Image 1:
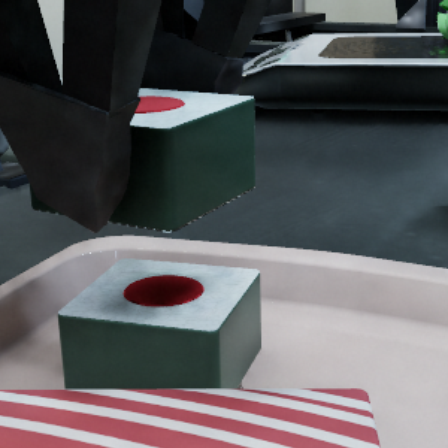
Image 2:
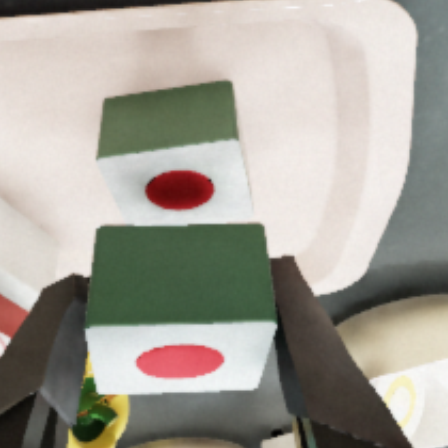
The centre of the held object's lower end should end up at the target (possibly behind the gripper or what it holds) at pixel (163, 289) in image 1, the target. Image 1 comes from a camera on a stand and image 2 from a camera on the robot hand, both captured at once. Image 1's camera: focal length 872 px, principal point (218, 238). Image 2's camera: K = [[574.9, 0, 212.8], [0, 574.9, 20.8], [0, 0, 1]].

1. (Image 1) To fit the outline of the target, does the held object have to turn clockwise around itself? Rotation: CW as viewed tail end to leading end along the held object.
No

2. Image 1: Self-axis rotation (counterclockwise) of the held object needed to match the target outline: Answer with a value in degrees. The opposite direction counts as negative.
12

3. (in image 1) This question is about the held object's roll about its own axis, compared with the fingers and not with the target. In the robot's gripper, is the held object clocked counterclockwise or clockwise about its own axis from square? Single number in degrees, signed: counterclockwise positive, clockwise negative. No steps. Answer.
-7

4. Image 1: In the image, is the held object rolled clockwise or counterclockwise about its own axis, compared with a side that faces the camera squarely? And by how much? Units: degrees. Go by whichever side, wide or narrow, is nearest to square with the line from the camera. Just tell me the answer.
Clockwise, 35 deg

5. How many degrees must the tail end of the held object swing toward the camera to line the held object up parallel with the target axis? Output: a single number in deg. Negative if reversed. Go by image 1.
0

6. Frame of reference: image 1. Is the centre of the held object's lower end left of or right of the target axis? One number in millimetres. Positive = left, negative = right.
2.6

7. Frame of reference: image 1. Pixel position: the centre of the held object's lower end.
(146, 199)

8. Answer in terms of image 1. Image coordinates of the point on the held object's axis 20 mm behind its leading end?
(142, 110)

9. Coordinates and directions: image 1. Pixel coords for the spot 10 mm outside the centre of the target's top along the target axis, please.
(161, 248)

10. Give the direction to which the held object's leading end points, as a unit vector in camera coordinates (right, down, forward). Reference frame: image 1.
[0.03, 0.94, 0.33]

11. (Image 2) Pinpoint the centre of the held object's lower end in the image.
(179, 263)

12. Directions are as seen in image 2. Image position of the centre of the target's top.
(180, 191)

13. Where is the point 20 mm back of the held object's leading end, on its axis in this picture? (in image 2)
(180, 356)

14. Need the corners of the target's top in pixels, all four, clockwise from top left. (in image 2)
(92, 160), (239, 139), (256, 219), (129, 236)

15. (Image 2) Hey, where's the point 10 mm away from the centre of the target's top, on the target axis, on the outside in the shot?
(180, 226)

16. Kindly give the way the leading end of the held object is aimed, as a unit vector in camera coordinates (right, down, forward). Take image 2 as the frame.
[-0.05, -0.65, 0.76]

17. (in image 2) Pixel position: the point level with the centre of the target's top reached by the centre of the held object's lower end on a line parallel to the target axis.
(178, 185)

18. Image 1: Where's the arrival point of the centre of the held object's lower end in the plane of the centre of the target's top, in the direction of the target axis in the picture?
(152, 287)
